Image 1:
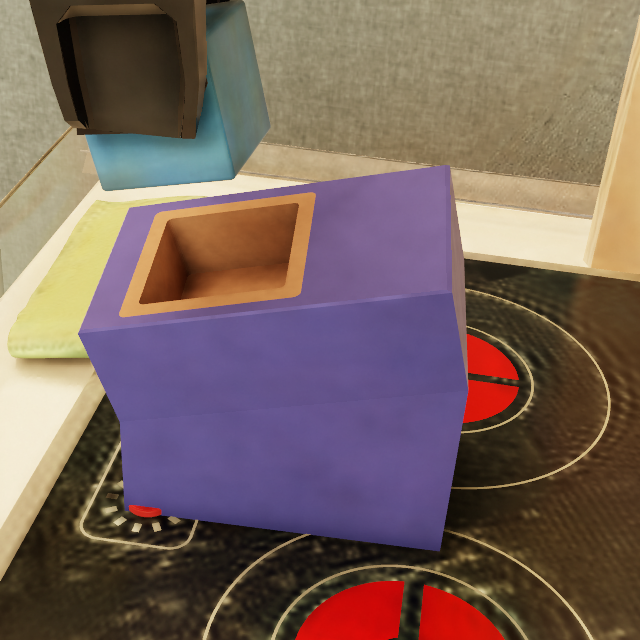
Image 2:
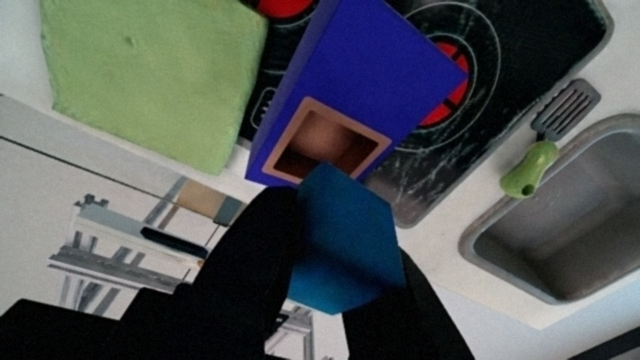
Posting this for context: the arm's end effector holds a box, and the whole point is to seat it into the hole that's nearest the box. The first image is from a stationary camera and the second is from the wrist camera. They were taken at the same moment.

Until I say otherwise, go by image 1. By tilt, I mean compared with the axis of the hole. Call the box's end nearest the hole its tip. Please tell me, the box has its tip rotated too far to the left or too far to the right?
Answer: Too far to the left.
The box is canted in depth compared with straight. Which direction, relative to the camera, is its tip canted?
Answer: Toward the camera
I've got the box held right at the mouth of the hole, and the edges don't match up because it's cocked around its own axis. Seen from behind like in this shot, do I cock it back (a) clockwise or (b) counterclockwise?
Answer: b
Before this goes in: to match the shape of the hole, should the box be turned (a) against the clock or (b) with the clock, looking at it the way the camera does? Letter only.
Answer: a
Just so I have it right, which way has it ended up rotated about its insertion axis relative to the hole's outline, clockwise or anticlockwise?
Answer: Clockwise
